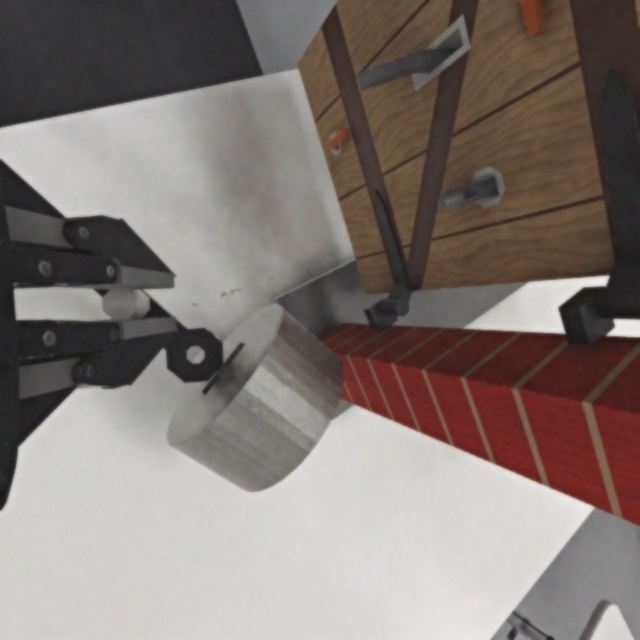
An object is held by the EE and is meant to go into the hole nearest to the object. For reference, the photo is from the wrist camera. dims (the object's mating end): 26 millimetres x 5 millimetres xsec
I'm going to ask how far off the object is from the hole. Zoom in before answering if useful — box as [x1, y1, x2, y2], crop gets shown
[40, 260, 260, 480]
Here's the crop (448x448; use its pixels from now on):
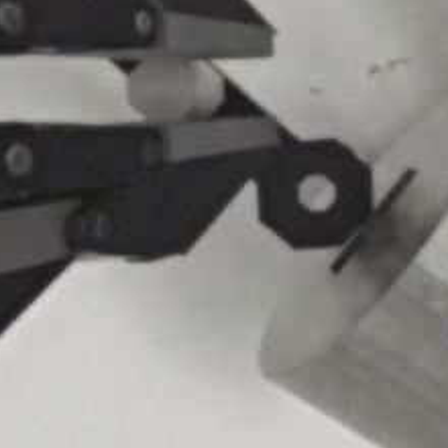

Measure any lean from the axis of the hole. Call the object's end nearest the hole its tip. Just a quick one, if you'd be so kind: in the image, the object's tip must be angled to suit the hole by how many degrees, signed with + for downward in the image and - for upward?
-4°

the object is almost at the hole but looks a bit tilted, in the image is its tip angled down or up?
its tip is angled down.

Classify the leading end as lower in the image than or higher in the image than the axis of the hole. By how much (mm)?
4 mm lower

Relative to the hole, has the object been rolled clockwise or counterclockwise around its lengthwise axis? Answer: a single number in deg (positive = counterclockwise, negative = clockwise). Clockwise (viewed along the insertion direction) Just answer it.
-11

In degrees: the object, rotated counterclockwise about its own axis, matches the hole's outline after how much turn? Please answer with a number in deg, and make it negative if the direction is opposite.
11

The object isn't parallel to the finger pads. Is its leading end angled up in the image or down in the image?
down

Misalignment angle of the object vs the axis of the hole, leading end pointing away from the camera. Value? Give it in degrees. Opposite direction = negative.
-10

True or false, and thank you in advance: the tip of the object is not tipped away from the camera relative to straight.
True

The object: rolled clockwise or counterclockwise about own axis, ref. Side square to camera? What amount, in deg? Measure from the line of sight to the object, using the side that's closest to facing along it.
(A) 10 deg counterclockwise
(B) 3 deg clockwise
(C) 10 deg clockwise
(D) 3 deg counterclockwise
C
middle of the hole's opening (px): (373, 219)
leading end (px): (358, 228)
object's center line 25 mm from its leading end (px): (277, 159)
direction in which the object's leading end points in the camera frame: [0.71, 0.68, 0.18]
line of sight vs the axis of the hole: 76 deg
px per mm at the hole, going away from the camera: 1.0
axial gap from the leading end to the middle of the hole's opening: 2 mm
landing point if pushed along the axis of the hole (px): (364, 232)
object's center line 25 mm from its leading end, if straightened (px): (272, 165)
